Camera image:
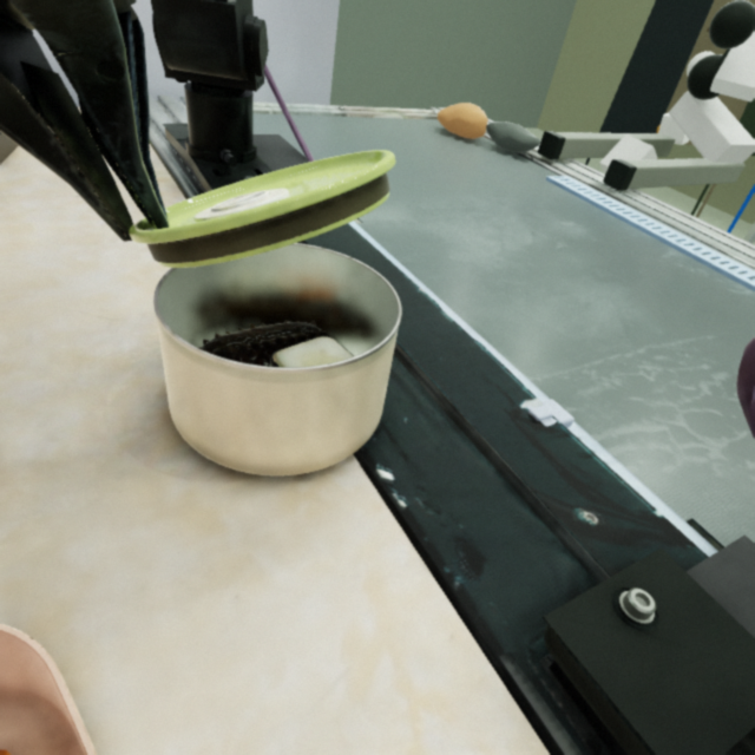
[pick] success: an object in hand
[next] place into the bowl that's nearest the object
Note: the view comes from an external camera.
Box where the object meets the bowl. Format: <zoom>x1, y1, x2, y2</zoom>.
<zoom>30, 60, 450, 480</zoom>
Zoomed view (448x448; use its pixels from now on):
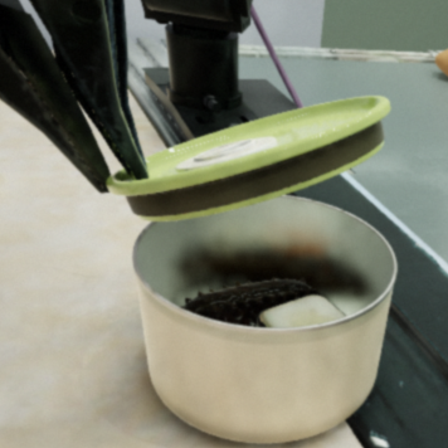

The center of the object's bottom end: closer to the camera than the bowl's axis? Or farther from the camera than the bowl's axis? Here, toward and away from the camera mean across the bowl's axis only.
Farther

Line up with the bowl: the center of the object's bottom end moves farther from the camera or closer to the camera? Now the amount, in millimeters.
8.0 mm closer

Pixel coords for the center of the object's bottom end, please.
(261, 174)

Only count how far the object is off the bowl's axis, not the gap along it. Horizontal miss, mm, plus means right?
-5.0 mm

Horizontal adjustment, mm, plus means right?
5.0 mm

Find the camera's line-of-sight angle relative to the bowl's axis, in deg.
59.4

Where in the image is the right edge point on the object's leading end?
(382, 139)

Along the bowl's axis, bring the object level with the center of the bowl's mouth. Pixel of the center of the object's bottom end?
(259, 242)

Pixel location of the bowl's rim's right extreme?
(391, 260)

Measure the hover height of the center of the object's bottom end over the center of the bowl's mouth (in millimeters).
32.6

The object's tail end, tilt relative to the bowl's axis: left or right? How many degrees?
21.1° left

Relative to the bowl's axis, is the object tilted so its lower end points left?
No

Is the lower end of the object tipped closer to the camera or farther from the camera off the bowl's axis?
Closer

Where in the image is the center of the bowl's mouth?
(270, 252)
